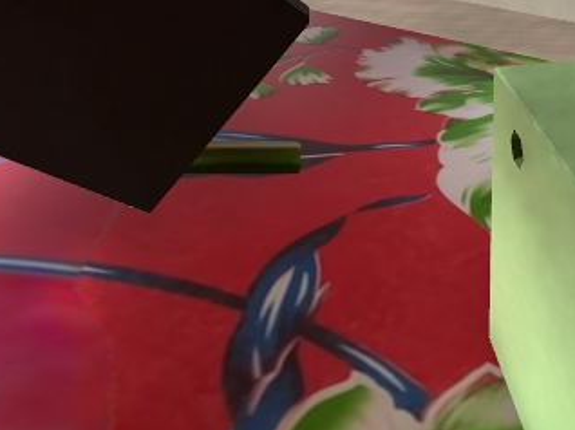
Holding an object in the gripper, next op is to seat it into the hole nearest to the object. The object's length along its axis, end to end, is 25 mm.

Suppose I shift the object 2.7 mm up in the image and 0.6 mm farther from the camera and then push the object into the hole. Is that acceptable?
No. That move goes the wrong way. Swing the object's back end 8° down in the image and 4° farther from the camera, pivoting on its leading end. Shift the object 2.7 mm down in the image and 0.6 mm farther from the camera. Then guide it straight in.
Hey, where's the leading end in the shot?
(300, 157)
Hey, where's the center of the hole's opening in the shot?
(516, 149)
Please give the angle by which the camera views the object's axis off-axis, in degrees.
88
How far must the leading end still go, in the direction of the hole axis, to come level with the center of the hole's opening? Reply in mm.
30.4 mm
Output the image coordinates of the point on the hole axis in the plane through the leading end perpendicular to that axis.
(303, 177)
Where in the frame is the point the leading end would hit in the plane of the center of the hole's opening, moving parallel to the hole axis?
(515, 131)
